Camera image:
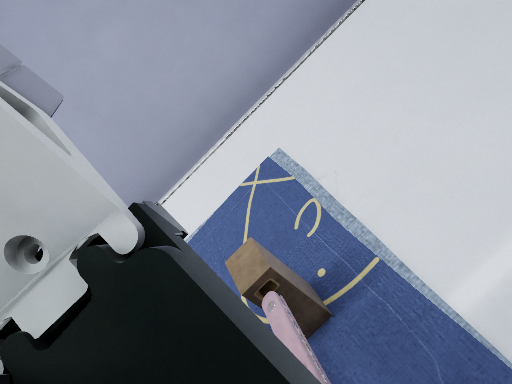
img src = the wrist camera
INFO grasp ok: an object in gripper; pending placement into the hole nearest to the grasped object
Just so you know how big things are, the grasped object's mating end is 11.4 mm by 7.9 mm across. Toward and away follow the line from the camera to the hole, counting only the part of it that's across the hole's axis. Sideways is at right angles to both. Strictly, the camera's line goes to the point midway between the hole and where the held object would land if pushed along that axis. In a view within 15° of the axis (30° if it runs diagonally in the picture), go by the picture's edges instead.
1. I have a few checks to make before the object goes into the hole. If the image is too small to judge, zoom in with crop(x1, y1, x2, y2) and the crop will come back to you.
crop(210, 250, 310, 350)
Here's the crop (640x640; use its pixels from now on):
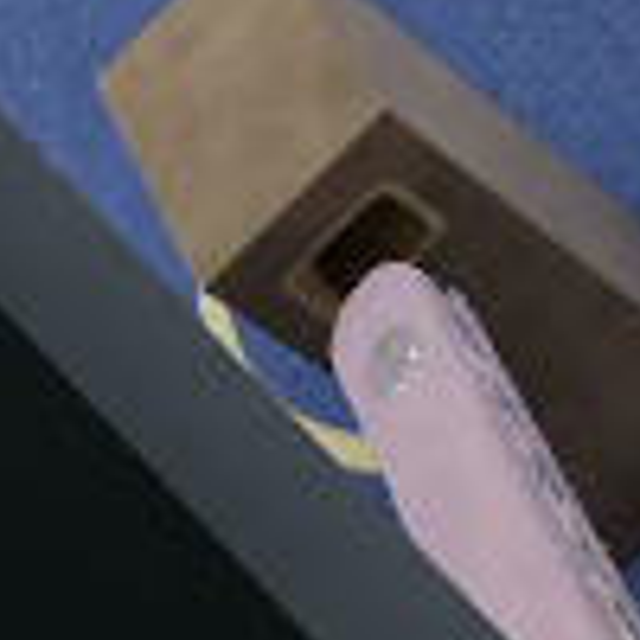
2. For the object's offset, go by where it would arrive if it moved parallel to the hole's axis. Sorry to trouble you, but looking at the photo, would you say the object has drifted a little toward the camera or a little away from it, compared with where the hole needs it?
toward
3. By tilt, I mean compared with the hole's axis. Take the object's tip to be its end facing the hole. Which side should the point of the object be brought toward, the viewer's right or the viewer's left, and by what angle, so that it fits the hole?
The viewer's left, 2°
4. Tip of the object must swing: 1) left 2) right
1
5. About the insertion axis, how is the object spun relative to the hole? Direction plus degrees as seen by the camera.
CCW 8°
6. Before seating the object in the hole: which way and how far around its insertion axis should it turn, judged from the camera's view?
clockwise 8°
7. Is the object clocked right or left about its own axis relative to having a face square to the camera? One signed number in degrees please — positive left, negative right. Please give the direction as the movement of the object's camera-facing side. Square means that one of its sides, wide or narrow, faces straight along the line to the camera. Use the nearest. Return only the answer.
28
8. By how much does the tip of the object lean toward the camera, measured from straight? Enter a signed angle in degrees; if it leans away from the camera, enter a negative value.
-8°
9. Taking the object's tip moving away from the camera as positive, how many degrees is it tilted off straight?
8°
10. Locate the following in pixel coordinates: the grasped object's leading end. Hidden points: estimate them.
(384, 302)
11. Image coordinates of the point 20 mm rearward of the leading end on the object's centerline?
(454, 441)
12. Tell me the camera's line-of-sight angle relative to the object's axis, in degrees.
39
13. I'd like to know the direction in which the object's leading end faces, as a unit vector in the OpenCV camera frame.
[-0.26, -0.34, 0.90]
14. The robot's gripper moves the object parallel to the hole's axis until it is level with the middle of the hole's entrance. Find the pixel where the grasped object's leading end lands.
(352, 247)
